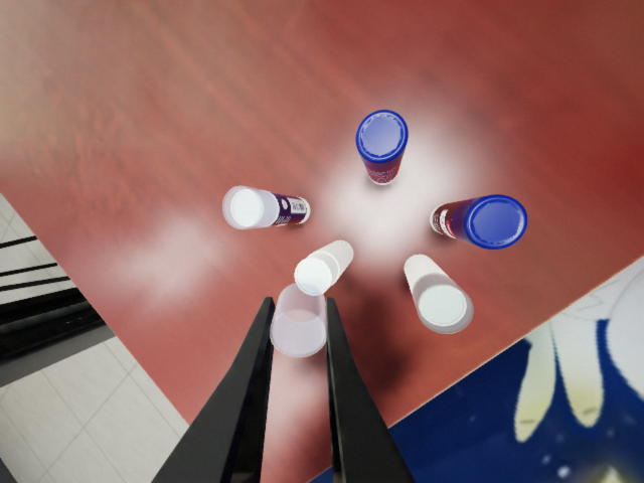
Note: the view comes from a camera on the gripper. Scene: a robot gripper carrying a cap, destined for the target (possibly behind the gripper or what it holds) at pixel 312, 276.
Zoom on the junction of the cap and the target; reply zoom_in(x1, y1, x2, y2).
zoom_in(230, 220, 360, 350)
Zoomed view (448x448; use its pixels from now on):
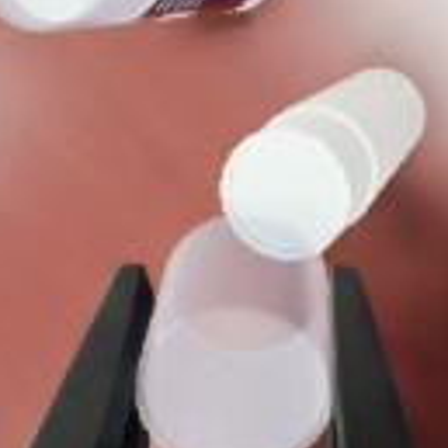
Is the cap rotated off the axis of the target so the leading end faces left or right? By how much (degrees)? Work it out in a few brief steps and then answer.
Leading end at [246, 287]
20 mm back along its center line: [237, 371]
If it were straight, that would be at [194, 341]
The difference has a component of 39.6 px right
At about 7.28 px/mm, that's 39.6 / 7.28 = 5.4 mm
Its back end leans asin(5.4 / 20) = 16° that way, so its leading end points left
=> 16 degrees left
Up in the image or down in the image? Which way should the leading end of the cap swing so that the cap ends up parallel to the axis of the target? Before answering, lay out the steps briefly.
Leading end at [246, 287]
20 mm back along its center line: [237, 371]
If it were straight, that would be at [194, 341]
The difference has a component of 28.8 px down in the image
At about 7.38 px/mm, that's 28.8 / 7.38 = 3.9 mm
Its back end leans asin(3.9 / 20) = 11° that way, so its leading end points up in the image
=> down
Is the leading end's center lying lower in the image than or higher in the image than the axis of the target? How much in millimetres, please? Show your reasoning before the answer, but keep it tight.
Leading end at [246, 287], target at [283, 195]
Gap along the axis ≈ 13.8 mm
Pushed straight on, it lands at [273, 258]
Its miss has a component of 63.9 px down in the image
Scale that way ≈ 5.82 px/mm
Offset = 63.9 / 5.82 = 11.0 mm
=> 11.0 mm lower
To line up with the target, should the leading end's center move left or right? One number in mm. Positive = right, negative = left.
1.8
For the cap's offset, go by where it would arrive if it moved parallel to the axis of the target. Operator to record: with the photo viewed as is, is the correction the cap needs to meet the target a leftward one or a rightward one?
Rightward
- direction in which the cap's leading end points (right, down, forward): [-0.02, -0.30, 0.95]
